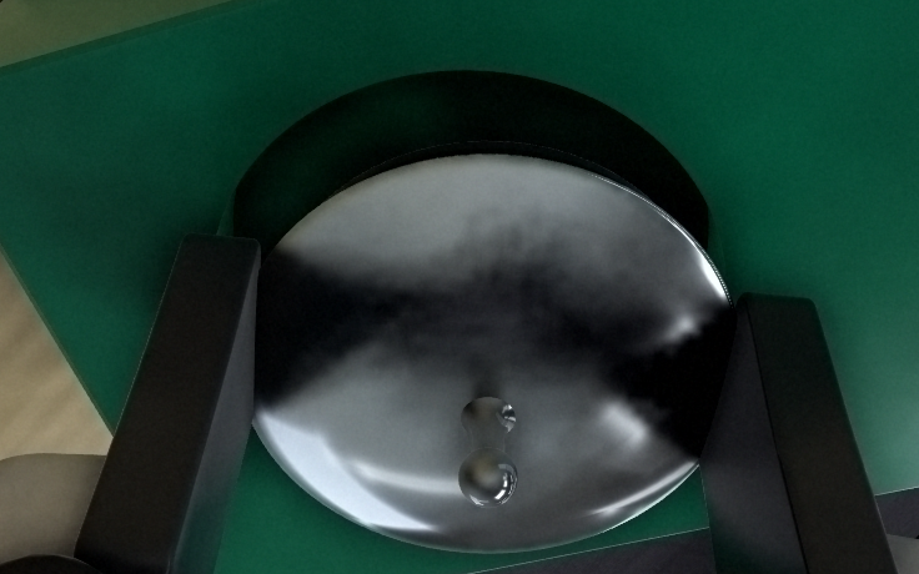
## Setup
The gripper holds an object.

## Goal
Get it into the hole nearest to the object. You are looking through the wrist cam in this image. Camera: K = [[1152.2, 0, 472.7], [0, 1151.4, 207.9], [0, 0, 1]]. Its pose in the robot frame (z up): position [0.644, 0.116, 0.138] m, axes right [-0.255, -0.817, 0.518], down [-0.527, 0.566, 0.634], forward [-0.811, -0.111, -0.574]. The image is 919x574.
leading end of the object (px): (488,330)
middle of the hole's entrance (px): (467,305)
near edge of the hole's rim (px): (472,70)
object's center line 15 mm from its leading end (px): (488,426)
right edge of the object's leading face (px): (704,335)
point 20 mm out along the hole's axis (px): (462,434)
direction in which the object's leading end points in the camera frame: [0.01, -0.52, 0.85]
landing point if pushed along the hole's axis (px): (488,326)

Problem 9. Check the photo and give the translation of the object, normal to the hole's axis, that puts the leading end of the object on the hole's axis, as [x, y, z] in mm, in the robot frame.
[2.9, 0.6, -1.8]

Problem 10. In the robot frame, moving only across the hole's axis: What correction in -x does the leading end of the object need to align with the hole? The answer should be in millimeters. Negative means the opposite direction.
-2.9

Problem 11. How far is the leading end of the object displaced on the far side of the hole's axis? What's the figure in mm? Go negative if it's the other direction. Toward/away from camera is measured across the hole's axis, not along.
2.7

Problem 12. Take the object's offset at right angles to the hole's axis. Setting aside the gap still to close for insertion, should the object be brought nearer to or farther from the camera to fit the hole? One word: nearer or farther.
nearer

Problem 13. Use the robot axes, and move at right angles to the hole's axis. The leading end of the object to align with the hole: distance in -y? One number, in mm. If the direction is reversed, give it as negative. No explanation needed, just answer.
-0.6

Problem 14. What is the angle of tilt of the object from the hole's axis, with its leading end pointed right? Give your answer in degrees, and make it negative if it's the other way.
-0.5
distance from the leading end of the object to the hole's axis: 3.5 mm
